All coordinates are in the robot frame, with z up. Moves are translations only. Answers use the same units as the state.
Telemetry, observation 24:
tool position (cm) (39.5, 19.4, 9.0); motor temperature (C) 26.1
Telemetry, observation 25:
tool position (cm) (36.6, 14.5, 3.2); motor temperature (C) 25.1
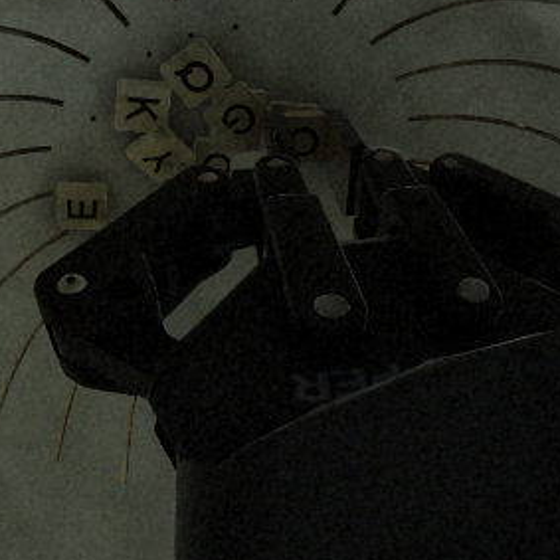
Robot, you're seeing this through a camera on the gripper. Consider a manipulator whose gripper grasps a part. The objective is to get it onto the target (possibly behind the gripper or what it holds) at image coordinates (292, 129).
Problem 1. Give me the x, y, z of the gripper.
(36.6, 14.5, 3.2)
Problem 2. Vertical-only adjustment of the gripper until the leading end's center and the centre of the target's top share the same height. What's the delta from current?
(0.0, 0.0, -0.7)
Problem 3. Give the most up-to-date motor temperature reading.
25.1 C
